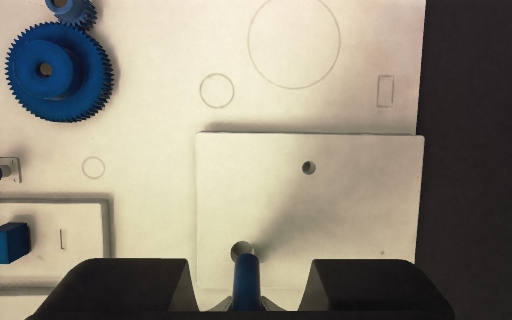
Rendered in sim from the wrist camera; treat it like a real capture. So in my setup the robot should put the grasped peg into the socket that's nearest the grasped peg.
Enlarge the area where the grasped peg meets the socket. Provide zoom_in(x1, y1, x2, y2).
zoom_in(190, 200, 310, 320)
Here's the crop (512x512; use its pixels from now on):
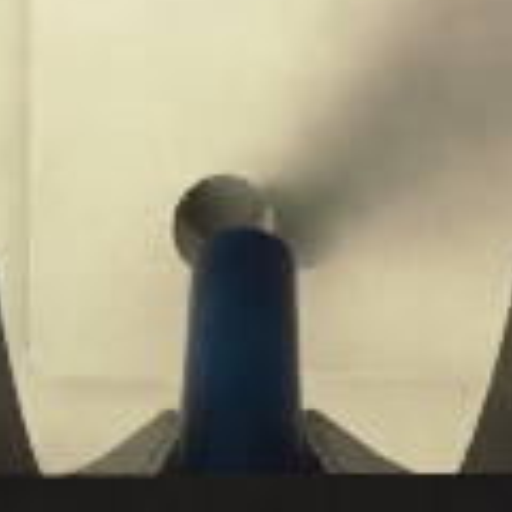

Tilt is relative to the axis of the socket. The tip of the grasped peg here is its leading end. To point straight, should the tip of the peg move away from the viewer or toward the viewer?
away

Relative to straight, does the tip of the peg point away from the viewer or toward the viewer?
toward

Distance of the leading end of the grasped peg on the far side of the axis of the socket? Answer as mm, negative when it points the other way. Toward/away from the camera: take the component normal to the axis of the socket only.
3.8

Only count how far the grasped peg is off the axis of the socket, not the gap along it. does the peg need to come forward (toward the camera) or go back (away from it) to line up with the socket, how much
forward, 3.8 mm
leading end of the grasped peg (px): (243, 267)
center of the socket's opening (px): (221, 227)
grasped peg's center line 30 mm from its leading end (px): (241, 430)
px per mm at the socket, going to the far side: 6.1
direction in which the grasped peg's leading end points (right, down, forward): [-0.02, -0.33, 0.94]
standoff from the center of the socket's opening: 5.3 mm
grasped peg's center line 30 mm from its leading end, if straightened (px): (244, 382)
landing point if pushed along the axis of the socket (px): (243, 250)
